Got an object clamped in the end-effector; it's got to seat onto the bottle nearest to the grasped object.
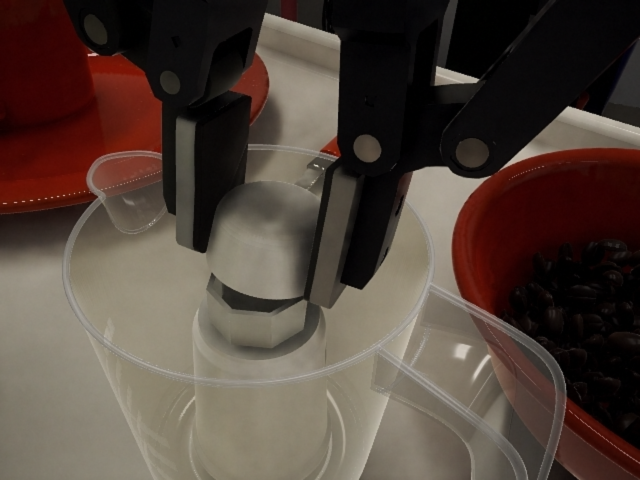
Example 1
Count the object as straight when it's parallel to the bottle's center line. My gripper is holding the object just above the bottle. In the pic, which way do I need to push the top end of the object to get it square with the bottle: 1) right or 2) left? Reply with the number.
2
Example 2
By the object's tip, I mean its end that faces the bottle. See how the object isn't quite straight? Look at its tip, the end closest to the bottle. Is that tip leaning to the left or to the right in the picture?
Left
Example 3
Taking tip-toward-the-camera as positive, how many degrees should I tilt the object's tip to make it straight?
-3 degrees
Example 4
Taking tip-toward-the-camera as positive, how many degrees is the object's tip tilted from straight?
3 degrees
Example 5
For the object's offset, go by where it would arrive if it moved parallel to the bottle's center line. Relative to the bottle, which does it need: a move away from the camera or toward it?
toward
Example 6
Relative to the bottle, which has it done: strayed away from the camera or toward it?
away
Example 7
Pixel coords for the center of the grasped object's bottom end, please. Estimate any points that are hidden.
(269,257)
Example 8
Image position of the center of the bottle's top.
(258,279)
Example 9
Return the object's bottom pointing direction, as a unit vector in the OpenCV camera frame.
[-0.16, 0.80, 0.57]
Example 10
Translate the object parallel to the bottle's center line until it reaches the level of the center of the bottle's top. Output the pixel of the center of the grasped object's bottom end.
(269,265)
